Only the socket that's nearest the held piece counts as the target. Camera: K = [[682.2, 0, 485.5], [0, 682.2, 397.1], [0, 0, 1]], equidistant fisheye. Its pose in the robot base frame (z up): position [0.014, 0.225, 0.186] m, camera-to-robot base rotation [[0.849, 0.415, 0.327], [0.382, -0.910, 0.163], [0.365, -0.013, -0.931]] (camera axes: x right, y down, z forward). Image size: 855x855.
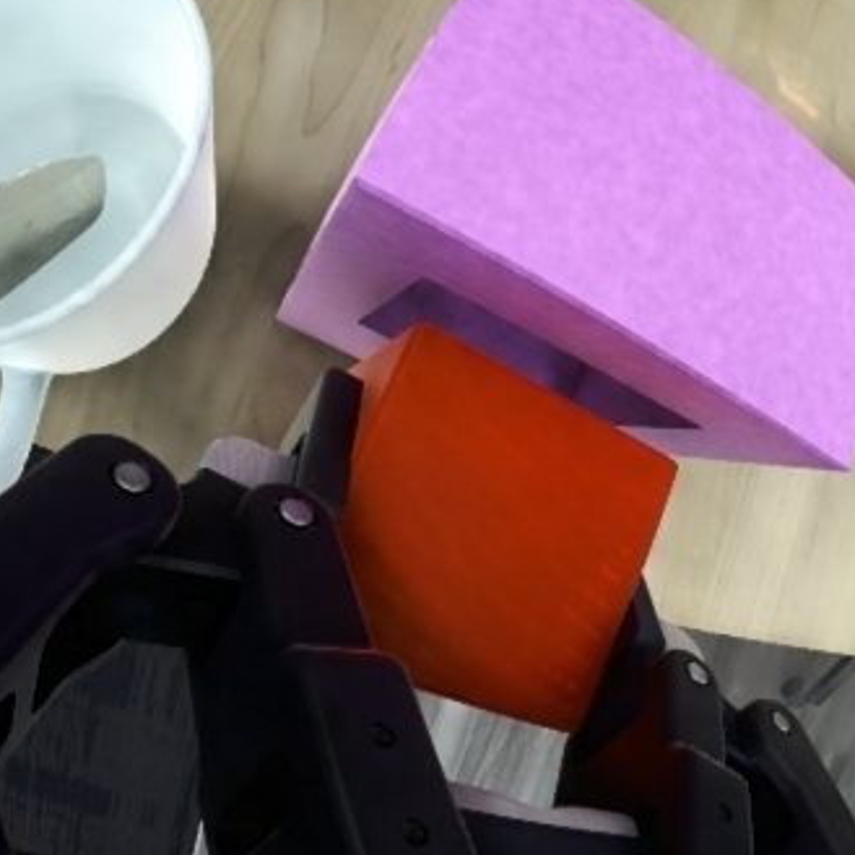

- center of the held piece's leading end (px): (497, 408)
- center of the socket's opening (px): (510, 368)
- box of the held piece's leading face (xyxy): [347, 312, 684, 466]
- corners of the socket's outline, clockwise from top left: (354, 321), (425, 275), (706, 429), (559, 423)
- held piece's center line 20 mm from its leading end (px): (458, 504)
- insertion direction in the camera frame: [0.38, -0.91, 0.16]
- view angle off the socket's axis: 78°
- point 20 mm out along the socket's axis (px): (469, 466)
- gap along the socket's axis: 7.4 mm
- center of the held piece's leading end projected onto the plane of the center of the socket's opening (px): (512, 372)

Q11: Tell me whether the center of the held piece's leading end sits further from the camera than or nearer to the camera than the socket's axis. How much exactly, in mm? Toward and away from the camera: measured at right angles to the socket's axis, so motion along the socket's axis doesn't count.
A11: Unclear from this view: somewhere between 2.0 mm nearer and 8.0 mm further. A closer look or another angle would help.

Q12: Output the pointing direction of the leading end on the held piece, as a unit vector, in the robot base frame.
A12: [0.03, 0.99, -0.11]

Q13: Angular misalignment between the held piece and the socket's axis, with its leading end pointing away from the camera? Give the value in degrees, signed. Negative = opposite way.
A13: 7

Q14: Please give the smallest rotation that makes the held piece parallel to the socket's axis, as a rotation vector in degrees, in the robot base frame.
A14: [6, 0, 2]
